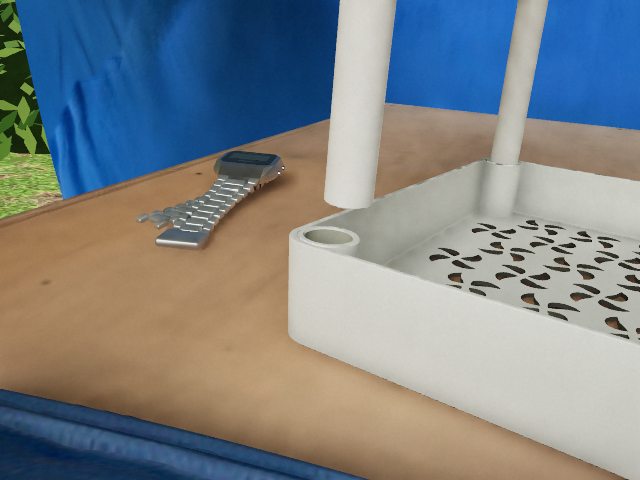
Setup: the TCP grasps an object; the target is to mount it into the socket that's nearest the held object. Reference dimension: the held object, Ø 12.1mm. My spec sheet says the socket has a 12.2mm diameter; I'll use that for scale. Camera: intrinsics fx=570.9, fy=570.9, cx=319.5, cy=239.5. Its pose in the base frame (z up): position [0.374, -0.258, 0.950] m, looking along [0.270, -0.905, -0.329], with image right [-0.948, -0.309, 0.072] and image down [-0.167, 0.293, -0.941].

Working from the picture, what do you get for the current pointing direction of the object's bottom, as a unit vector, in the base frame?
[0.02, -0.06, -1.00]
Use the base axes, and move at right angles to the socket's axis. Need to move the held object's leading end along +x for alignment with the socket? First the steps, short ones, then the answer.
Move right ≈ -4.2 mm, along [-0.97, -0.26, 0.00]
Move to the far side ≈ 0.8 mm, along [0.26, -0.97, 0.00]
x: -4.2 × -0.97 + 0.8 × 0.26 = 4.3 mm
Answer: Yes
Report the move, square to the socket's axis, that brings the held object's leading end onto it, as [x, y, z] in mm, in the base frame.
[4.2, 0.3, 0.0]
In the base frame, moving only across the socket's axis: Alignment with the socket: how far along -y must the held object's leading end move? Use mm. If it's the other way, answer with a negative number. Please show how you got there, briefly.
Move right ≈ -4.2 mm, along [-0.97, -0.26, 0.00]
Move to the far side ≈ 0.8 mm, along [0.26, -0.97, 0.00]
y: -4.2 × -0.26 + 0.8 × -0.97 = 0.3 mm
Answer: -0.3
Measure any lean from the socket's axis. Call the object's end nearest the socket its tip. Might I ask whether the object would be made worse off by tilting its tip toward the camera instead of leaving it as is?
No
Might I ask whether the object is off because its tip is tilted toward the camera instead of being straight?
No
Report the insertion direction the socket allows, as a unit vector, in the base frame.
[0.00, 0.00, -1.00]
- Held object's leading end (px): (348, 201)
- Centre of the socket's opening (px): (328, 235)
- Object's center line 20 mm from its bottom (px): (356, 120)
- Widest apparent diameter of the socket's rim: 49 px
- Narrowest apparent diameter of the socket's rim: 16 px
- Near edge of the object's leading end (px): (348, 209)
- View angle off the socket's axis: 71 degrees
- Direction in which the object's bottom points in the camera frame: [-0.07, 0.92, 0.39]
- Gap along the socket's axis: 9.7 mm
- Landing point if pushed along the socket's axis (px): (345, 238)
